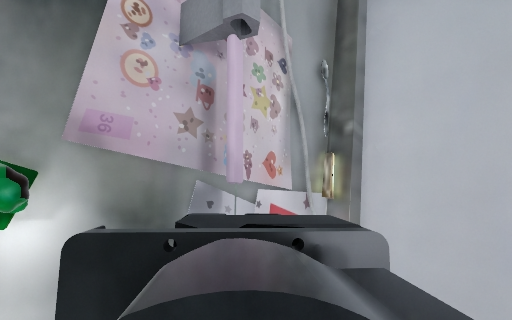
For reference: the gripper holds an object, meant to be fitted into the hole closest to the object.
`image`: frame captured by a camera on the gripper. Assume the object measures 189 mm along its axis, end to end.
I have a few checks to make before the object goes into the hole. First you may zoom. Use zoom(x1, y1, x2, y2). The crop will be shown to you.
zoom(170, 0, 290, 120)
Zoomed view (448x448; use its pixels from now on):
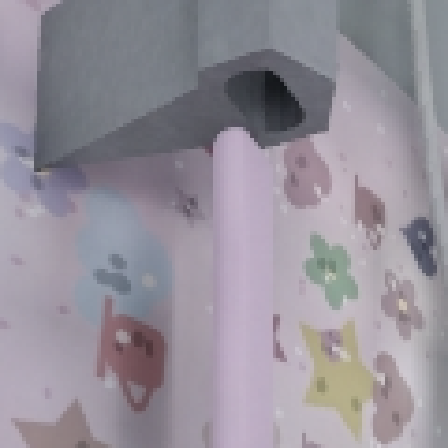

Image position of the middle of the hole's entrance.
(265, 102)

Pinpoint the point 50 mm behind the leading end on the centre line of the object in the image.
(241, 383)

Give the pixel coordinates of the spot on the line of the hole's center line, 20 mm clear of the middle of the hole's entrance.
(264, 197)

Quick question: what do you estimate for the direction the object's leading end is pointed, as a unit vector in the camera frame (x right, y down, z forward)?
[0.00, -0.99, 0.14]

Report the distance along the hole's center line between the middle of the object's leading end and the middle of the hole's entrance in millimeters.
7.7 mm

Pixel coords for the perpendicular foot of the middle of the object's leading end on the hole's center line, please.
(265, 138)

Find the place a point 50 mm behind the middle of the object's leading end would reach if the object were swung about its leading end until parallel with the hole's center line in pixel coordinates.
(240, 386)

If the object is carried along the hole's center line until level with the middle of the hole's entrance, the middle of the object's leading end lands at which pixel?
(244, 109)

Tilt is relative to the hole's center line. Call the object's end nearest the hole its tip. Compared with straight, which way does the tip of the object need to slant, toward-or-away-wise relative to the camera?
Toward the camera

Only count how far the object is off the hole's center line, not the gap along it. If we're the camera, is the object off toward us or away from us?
away from us

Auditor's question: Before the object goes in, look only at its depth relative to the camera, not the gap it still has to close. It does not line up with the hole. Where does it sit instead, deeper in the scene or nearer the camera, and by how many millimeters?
Deeper in the scene, 2.5 mm

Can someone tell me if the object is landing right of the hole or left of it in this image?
It's landing left of it.

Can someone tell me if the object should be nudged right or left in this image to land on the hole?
It should be nudged right.
